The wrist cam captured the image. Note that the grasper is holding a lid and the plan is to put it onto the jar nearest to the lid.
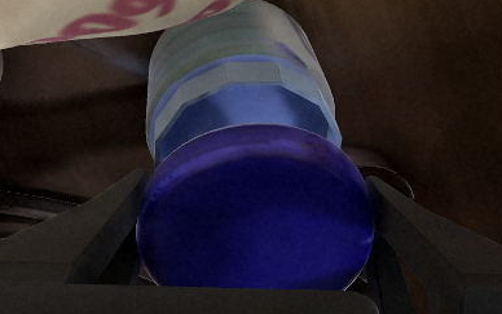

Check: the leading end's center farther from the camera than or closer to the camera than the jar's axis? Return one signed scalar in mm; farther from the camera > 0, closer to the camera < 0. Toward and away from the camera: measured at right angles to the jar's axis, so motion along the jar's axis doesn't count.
4
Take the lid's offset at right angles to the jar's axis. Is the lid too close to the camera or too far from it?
Too far
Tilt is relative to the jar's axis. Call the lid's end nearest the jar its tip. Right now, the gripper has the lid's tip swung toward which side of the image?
Right
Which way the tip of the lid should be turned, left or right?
It should be turned to the left.
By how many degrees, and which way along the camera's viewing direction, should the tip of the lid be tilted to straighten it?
2° toward the camera
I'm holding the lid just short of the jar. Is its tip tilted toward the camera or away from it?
Away from the camera.
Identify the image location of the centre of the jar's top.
(248, 159)
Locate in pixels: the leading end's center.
(257, 209)
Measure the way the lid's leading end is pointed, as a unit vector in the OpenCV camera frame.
[-0.04, -0.44, 0.89]
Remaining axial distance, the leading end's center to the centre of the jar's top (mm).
16 mm
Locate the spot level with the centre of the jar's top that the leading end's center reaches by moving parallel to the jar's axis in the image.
(250, 169)
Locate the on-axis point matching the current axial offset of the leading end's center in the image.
(255, 198)
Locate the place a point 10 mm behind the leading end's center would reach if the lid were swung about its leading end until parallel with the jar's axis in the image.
(262, 236)
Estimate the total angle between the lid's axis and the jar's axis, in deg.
7
